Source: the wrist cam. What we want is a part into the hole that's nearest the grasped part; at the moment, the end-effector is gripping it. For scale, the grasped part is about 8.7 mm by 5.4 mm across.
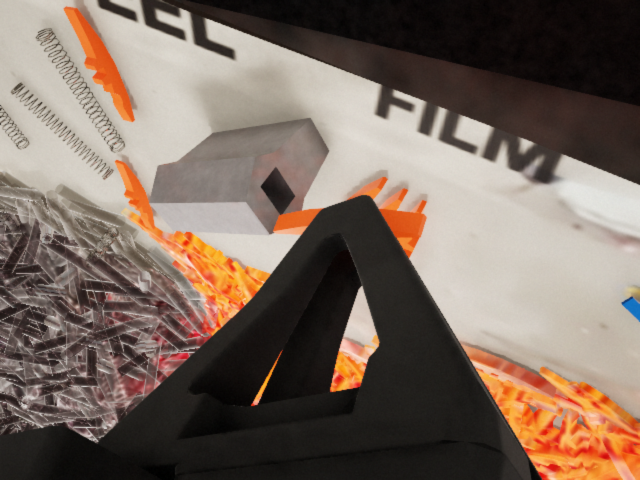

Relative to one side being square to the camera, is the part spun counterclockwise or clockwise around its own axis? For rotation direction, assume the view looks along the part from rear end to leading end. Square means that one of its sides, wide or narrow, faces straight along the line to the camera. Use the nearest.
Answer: clockwise

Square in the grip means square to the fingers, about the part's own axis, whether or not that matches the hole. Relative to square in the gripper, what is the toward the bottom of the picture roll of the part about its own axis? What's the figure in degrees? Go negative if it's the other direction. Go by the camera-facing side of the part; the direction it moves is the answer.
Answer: +12

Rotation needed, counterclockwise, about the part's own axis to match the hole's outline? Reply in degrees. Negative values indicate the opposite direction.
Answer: -15

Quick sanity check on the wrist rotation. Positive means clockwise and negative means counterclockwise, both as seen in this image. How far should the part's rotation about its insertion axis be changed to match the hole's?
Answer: 15°

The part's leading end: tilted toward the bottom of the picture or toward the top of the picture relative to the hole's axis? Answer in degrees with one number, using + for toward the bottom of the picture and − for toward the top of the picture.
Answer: 0

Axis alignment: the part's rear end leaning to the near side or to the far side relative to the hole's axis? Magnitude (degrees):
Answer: 0 deg

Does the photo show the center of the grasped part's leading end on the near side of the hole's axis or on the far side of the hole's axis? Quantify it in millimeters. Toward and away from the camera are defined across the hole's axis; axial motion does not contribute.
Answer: near side, 6 mm

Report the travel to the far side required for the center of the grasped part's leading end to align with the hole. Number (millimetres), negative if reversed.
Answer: +6
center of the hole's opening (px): (278,191)
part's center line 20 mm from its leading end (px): (330,225)
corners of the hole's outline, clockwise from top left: (275,166), (295,196), (281,216), (260,186)
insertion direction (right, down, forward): [-0.76, -0.04, 0.65]
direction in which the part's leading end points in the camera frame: [-0.76, -0.03, 0.65]
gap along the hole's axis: 6 mm
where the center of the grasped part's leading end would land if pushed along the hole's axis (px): (263,223)
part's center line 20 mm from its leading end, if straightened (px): (330,225)
